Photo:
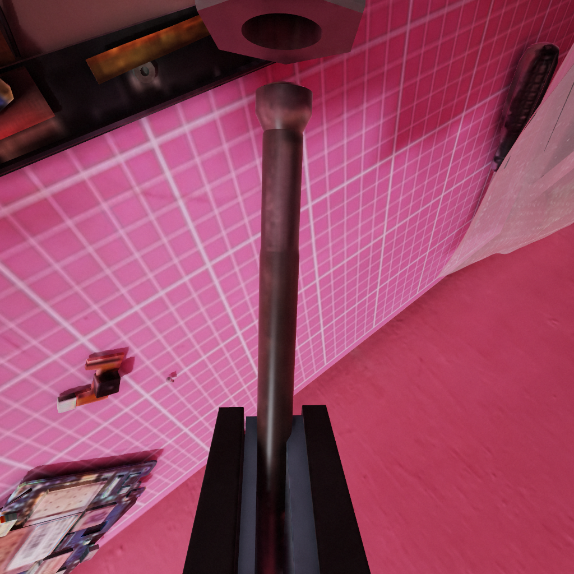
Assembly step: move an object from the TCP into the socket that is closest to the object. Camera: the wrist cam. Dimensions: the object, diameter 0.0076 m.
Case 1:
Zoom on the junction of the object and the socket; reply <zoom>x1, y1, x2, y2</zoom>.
<zoom>120, 0, 470, 350</zoom>
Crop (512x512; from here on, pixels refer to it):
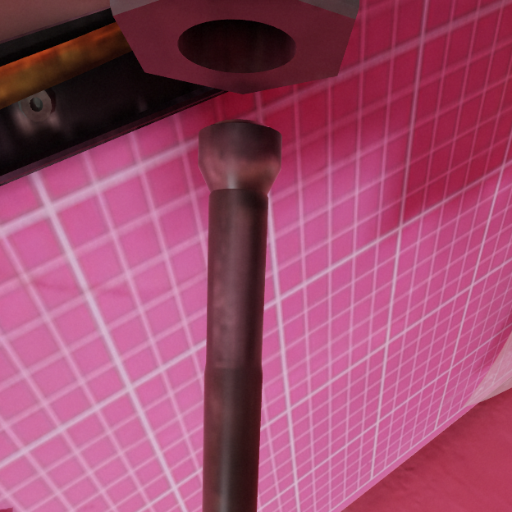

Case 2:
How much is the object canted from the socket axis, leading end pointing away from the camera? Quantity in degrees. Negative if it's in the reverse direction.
1

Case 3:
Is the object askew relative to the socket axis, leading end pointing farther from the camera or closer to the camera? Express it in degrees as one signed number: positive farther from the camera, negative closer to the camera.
1

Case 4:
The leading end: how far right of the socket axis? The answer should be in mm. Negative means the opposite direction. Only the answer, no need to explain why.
0

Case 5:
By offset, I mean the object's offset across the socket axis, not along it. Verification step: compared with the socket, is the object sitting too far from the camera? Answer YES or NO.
YES

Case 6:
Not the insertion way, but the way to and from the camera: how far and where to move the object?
9 mm closer to the camera

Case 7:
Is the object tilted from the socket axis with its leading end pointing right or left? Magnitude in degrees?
0°
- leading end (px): (240, 128)
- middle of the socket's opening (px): (237, 49)
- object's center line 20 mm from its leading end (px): (234, 350)
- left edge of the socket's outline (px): (177, 46)
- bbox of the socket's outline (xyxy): [177, 19, 296, 73]
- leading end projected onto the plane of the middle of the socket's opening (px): (241, 95)
